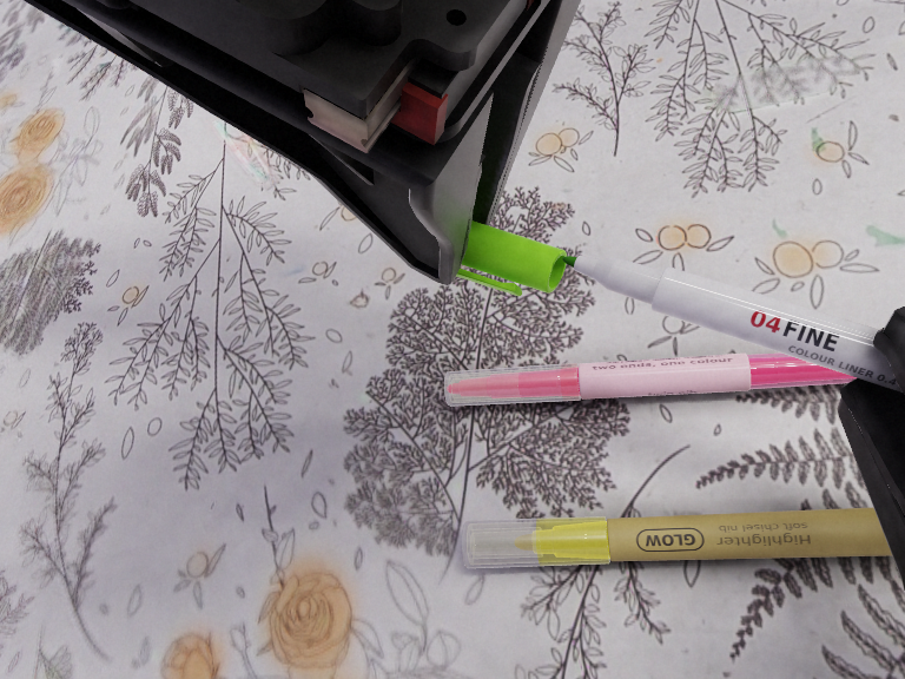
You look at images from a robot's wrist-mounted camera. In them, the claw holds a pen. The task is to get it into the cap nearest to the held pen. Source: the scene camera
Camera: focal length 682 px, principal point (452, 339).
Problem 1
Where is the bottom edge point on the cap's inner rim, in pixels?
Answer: (551, 288)

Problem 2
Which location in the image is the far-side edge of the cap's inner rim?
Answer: (561, 273)

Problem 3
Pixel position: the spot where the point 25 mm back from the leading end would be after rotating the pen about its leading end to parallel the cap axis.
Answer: (666, 291)

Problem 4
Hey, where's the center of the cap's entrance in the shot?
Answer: (556, 271)

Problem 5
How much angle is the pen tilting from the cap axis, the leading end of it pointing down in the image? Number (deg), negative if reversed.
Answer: 0

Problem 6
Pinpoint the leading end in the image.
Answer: (562, 258)

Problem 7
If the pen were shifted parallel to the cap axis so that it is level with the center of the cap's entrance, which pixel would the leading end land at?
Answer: (555, 255)

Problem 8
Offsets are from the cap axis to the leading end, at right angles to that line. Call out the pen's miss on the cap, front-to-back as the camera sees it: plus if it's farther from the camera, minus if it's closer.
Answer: -5.2 mm

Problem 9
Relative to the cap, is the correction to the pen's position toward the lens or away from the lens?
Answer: Away from the lens
